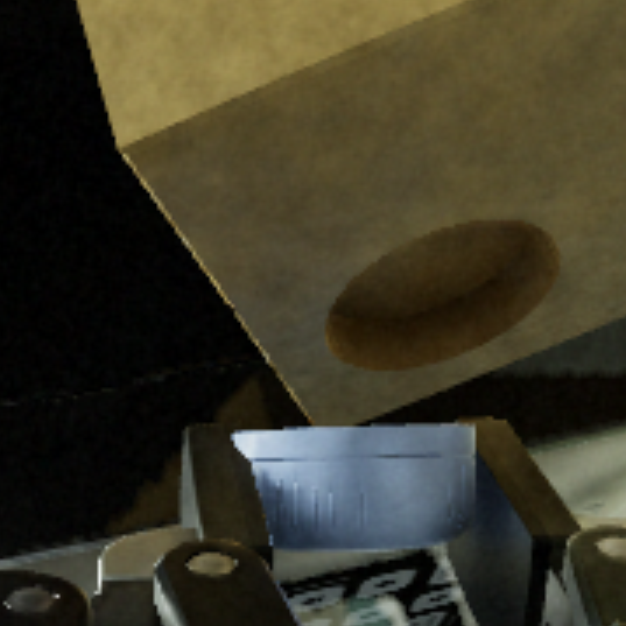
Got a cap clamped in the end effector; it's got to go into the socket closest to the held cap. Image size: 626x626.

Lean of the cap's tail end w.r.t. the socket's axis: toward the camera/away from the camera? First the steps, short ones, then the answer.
If it were straight, the cap would be seen about 65° from end-on
It's seen about 88° from end-on
Its tail end leans 88 - 65 = 23° away from the camera, so its leading end points toward the camera
Answer: away
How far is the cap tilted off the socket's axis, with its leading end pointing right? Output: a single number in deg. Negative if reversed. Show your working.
Leading end at (352, 429)
10 mm back along its center line: (354, 505)
If it were straight, that would be at (375, 496)
The difference has a component of 24.8 px left
At about 7.73 px/mm, that's 24.8 / 7.73 = 3.2 mm
Its tail end leans asin(3.2 / 10) = 19° that way, so its leading end points right
Answer: 19
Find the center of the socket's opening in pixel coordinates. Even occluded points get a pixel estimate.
(443, 300)
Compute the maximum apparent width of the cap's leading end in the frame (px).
242
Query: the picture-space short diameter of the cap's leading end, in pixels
8
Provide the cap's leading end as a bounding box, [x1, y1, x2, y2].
[232, 423, 474, 434]
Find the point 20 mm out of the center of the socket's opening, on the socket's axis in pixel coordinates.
(494, 424)
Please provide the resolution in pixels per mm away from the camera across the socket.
3.6
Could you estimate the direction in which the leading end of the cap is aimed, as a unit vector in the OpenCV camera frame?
[-0.02, -1.00, 0.07]
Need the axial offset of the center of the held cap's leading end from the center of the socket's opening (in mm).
14.5
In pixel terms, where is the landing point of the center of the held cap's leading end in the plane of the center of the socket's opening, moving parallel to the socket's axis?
(320, 338)
